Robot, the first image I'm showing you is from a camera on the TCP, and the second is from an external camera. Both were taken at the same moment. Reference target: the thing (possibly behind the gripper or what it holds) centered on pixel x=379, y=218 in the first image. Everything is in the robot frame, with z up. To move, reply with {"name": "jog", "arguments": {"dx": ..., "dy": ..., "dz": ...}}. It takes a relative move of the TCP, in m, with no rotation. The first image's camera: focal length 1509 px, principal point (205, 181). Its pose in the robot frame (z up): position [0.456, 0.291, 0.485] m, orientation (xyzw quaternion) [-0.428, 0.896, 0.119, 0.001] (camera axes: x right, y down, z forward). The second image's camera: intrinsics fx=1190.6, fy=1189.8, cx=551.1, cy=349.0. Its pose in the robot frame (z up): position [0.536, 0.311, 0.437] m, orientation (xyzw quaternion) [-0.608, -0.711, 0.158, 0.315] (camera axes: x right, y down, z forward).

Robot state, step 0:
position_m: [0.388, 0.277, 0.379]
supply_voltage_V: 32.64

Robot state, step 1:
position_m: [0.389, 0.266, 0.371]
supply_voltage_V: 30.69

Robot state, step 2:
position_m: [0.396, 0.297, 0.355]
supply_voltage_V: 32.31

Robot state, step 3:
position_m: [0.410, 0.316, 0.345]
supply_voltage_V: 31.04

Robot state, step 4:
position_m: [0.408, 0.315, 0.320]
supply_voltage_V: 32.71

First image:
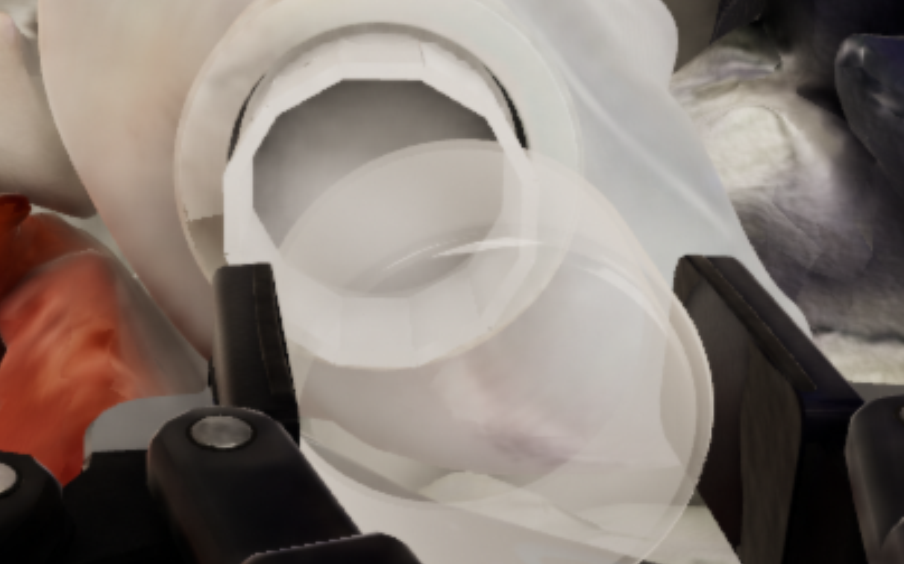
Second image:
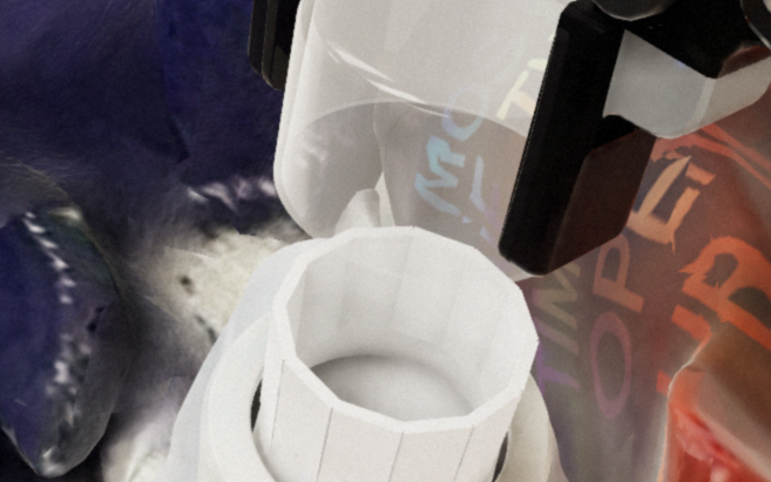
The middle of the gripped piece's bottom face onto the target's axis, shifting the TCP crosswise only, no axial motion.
{"name": "jog", "arguments": {"dx": 0.013, "dy": 0.001, "dz": 0.000}}

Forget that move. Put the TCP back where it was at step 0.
{"name": "jog", "arguments": {"dx": -0.020, "dy": -0.038, "dz": 0.059}}
